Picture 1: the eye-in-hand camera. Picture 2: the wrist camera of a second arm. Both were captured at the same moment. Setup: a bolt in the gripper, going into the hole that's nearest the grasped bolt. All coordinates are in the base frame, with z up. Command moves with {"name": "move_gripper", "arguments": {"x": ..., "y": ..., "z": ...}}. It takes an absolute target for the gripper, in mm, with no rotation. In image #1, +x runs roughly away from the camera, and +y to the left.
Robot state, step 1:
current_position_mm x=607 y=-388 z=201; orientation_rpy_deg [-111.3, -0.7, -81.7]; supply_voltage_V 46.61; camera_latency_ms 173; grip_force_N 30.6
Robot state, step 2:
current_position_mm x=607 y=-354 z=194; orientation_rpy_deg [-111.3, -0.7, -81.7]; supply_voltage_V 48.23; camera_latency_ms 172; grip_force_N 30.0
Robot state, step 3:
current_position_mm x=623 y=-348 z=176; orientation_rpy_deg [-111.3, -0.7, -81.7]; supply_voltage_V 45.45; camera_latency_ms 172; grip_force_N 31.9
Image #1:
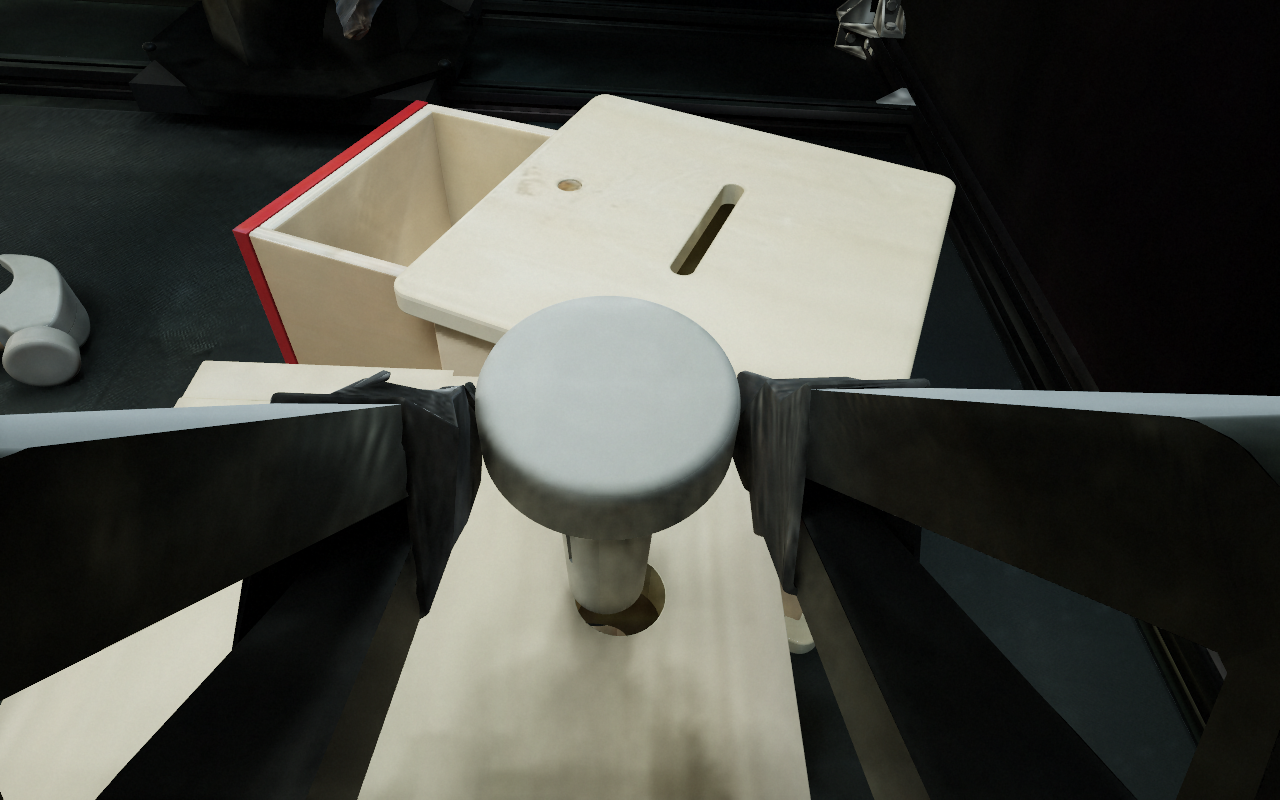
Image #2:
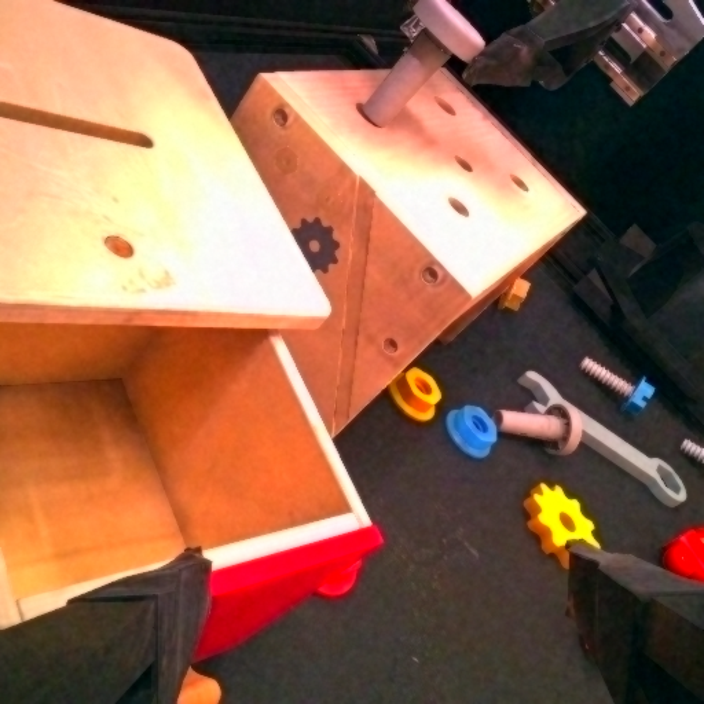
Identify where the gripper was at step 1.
x=607 y=-388 z=201
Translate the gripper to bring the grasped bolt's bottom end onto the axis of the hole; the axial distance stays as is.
{"name": "move_gripper", "arguments": {"x": 621, "y": -351, "z": 176}}
